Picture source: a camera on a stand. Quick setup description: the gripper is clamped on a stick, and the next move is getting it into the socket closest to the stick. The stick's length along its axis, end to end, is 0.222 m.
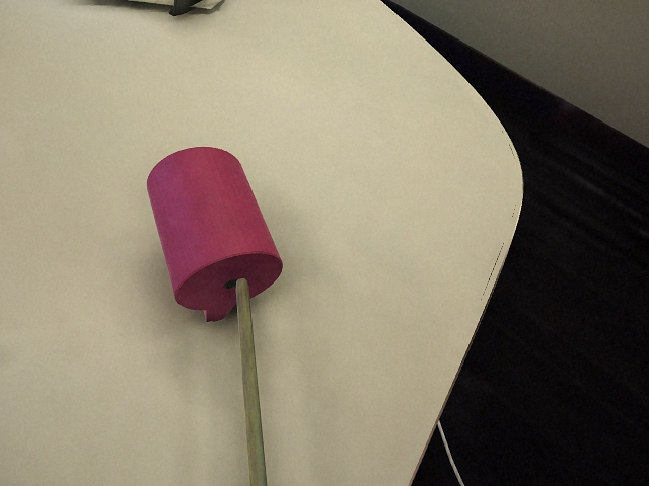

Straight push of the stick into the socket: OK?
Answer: No. Swing the stick's back end 13° right, pivoting on its leading end. Shift the stick 3.7 mm left and 5.5 mm away from the camera. Then slide it straight in.
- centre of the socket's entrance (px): (232, 283)
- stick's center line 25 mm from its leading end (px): (247, 348)
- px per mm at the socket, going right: 2.7
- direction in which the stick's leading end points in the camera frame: [-0.18, -0.87, 0.46]
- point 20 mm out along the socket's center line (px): (248, 332)
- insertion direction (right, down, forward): [-0.40, -0.81, 0.43]
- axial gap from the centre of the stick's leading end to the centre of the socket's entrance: 2.4 mm
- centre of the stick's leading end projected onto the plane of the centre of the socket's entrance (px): (239, 274)
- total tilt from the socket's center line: 13°
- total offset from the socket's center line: 6.6 mm
